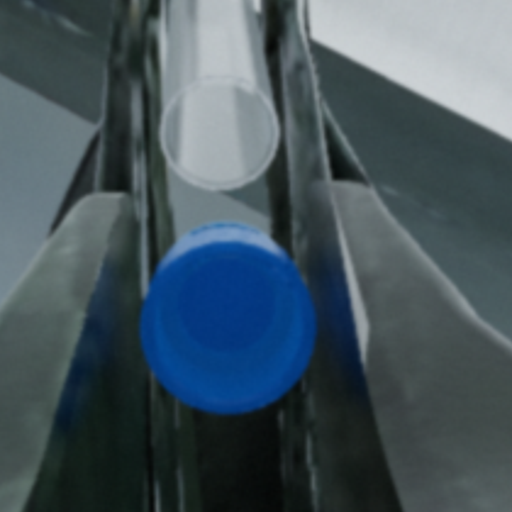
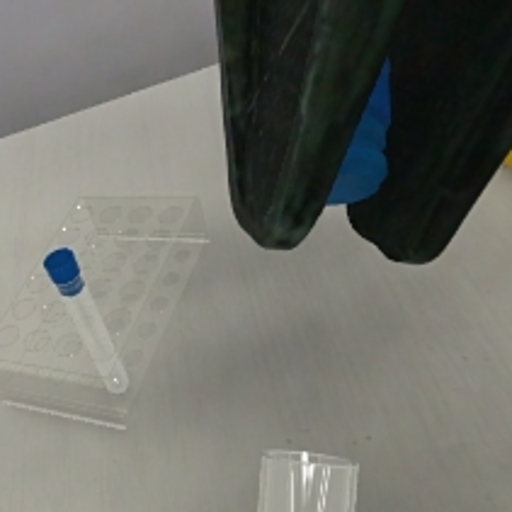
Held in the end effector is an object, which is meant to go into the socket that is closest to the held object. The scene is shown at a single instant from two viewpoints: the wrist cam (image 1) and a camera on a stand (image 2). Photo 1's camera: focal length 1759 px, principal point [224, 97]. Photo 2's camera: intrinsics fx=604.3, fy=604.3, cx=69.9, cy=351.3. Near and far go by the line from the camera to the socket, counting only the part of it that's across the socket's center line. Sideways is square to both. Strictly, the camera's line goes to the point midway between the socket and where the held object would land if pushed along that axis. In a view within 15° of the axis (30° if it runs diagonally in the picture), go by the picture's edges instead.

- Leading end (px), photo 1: [225, 283]
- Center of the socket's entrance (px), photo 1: [219, 133]
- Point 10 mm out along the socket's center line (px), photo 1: [221, 162]
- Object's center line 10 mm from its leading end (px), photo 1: [226, 309]
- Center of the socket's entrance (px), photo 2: [309, 457]
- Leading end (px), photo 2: [340, 190]
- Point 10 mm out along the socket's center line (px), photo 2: [314, 382]
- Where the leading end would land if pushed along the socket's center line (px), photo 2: [319, 461]
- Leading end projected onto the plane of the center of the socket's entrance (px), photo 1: [218, 159]

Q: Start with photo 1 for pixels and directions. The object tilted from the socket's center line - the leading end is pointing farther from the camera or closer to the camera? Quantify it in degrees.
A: 10° farther

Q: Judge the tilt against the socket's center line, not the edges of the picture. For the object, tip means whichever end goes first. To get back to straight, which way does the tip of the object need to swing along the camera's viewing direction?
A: Toward the camera

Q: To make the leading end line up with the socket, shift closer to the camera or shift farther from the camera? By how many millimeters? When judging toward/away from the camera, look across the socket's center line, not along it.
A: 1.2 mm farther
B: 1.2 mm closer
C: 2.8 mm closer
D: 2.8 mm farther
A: C

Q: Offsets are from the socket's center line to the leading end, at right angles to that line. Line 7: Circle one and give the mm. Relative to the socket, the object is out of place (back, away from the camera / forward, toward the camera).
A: Back, away from the camera, 2.8 mm

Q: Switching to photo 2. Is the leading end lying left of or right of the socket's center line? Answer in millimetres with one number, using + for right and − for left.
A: 1.3
